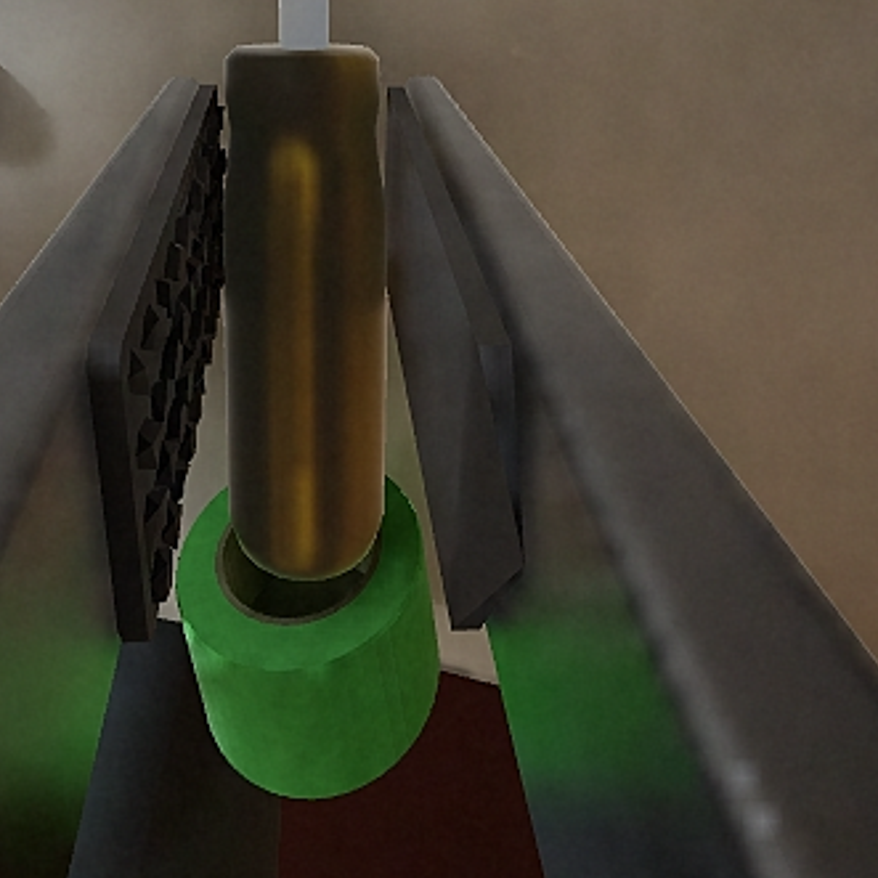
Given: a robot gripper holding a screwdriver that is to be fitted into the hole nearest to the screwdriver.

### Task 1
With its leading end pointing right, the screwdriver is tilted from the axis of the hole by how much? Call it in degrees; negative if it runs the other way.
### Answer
-9
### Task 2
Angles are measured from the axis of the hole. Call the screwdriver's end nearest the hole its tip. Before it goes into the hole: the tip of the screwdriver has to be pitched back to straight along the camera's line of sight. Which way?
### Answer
Away from the lens
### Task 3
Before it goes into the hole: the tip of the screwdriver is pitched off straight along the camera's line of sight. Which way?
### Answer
Toward the lens
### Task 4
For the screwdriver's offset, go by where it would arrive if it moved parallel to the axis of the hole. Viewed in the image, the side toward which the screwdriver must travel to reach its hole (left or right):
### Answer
Left
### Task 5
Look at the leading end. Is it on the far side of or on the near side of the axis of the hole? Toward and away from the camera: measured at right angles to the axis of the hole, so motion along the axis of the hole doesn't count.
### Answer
near side
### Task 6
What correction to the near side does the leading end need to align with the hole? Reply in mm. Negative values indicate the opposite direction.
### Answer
-2.2
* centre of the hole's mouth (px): (298,544)
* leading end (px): (306,536)
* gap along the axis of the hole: 3.2 mm
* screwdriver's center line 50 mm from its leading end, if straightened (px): (237,189)
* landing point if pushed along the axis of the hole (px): (310,555)
